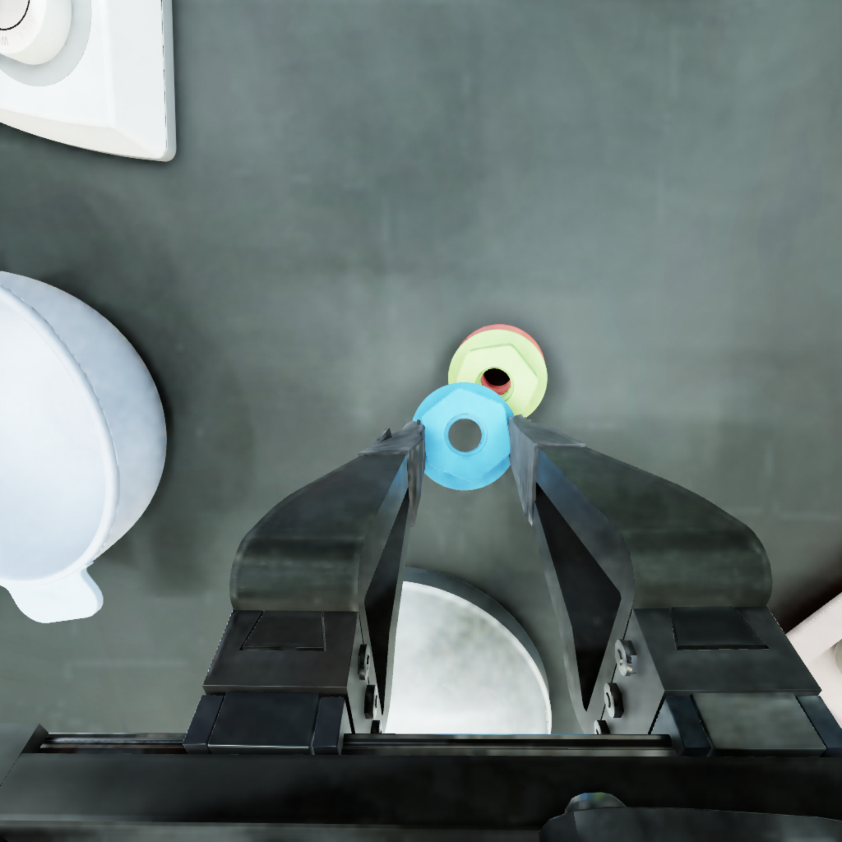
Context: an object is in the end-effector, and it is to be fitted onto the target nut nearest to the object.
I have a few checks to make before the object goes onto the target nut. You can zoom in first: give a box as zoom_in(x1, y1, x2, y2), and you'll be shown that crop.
zoom_in(360, 300, 600, 540)
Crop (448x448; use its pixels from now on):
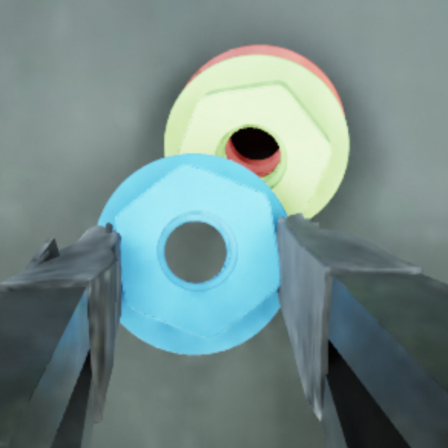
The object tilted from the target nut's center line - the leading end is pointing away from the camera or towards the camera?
Away
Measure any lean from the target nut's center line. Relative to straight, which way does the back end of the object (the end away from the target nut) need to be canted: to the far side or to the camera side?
Far side
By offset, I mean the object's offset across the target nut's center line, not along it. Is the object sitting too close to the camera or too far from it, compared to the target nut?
Too far
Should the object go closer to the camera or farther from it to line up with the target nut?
Closer
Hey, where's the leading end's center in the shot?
(193, 253)
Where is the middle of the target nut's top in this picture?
(250, 161)
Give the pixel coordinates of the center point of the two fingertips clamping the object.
(197, 238)
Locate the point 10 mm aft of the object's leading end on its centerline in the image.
(196, 251)
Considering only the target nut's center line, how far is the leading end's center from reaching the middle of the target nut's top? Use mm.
Hard to tell from nearly end-on: roughly 2 to 20 mm. A look from the side would help.
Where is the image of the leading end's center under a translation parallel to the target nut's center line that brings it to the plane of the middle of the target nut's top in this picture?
(200, 238)
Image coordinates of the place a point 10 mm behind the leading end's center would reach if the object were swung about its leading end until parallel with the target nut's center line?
(185, 272)
